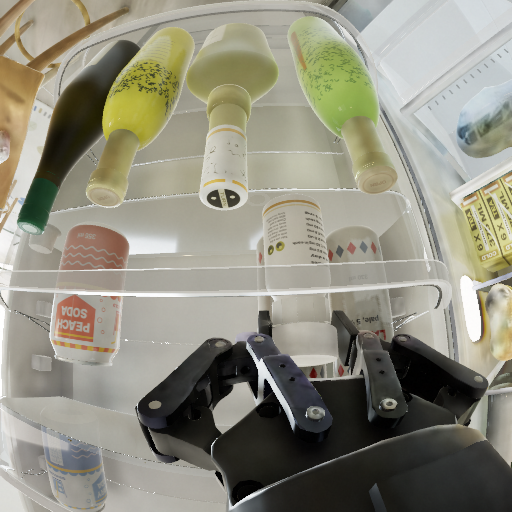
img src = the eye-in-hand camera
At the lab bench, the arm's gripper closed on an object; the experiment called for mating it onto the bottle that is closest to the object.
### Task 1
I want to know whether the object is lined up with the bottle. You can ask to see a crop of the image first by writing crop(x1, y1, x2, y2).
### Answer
crop(250, 270, 360, 380)
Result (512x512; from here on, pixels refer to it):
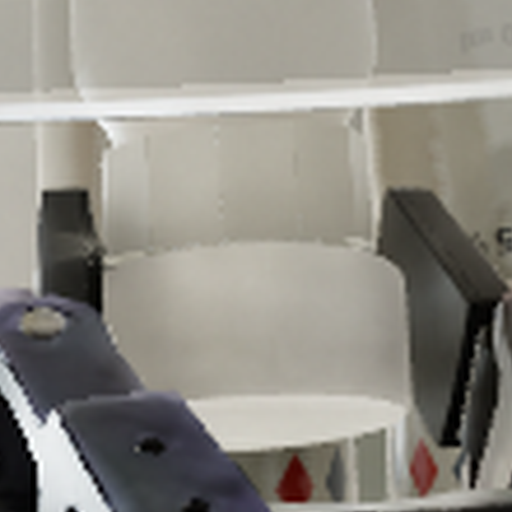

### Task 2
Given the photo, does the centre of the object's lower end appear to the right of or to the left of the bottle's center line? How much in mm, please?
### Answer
0 mm

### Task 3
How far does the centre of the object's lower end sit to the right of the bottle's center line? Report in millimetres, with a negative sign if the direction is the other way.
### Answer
0

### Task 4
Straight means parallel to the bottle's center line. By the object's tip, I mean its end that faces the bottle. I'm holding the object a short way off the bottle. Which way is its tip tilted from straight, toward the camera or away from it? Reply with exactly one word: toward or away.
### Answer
away
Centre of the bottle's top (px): x=239, y=256
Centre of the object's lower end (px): x=241, y=293
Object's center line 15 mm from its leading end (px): x=245, y=400
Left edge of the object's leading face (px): x=80, y=300
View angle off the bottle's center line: 85 deg
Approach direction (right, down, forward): [-0.02, -0.94, 0.35]
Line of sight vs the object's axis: 74 deg
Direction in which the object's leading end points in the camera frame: [0.03, -0.83, 0.55]
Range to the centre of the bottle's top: 16.9 cm
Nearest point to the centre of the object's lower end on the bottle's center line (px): x=241, y=295
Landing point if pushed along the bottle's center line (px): x=239, y=253
